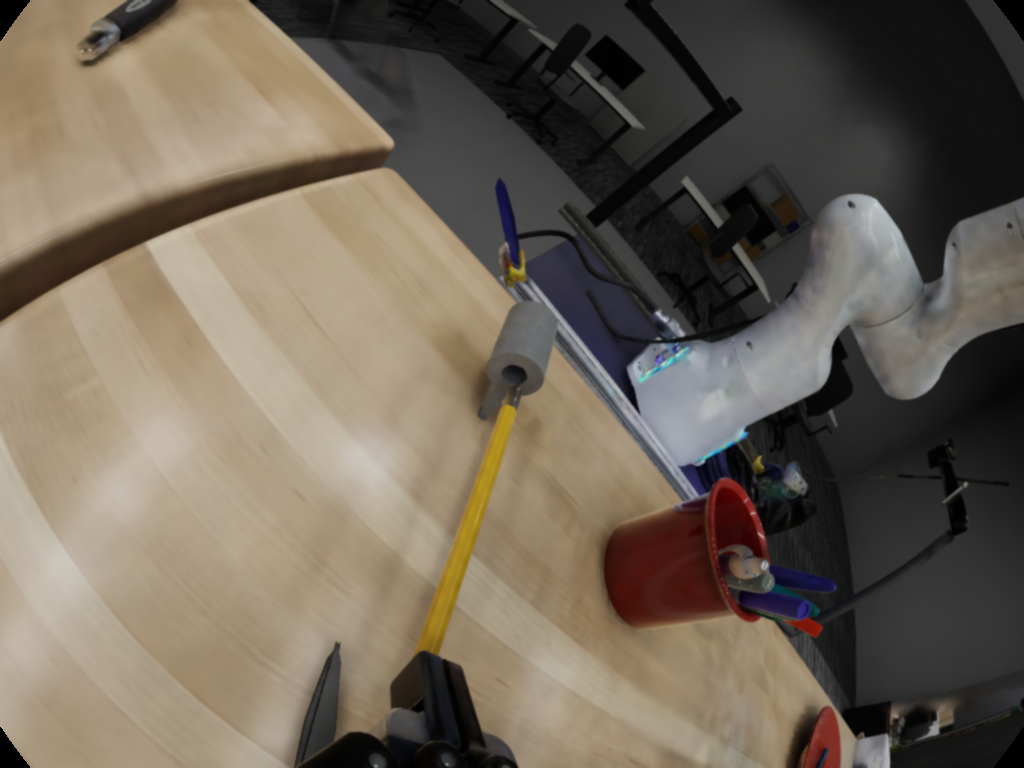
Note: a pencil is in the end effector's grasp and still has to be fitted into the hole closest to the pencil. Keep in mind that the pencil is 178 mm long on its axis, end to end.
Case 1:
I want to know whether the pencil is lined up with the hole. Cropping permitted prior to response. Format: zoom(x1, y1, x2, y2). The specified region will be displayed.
zoom(470, 330, 570, 430)
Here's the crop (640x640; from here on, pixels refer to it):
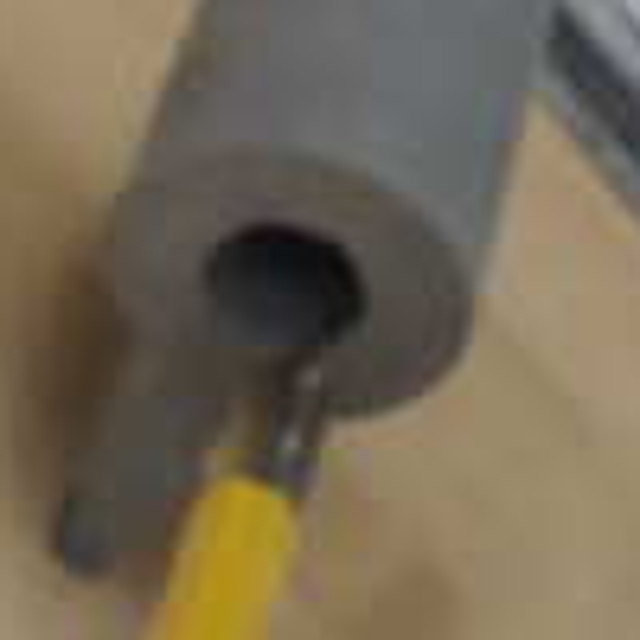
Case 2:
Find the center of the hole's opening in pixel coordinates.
(286, 288)
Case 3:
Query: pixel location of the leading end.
(295, 376)
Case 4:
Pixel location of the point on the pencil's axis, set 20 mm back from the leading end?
(231, 566)
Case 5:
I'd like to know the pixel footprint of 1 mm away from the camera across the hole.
9.1
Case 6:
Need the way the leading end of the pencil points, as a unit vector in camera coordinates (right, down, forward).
[0.23, -0.67, 0.71]
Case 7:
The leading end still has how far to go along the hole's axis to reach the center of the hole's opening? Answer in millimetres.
6.4 mm
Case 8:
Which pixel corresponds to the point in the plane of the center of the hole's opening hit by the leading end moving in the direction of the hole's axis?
(313, 318)
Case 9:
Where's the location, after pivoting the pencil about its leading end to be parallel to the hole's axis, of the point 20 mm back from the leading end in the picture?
(233, 571)
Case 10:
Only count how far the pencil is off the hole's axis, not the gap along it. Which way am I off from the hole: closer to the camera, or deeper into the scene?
Deeper into the scene.
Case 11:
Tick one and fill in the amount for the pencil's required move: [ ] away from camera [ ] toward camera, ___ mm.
Toward camera, 2.3 mm
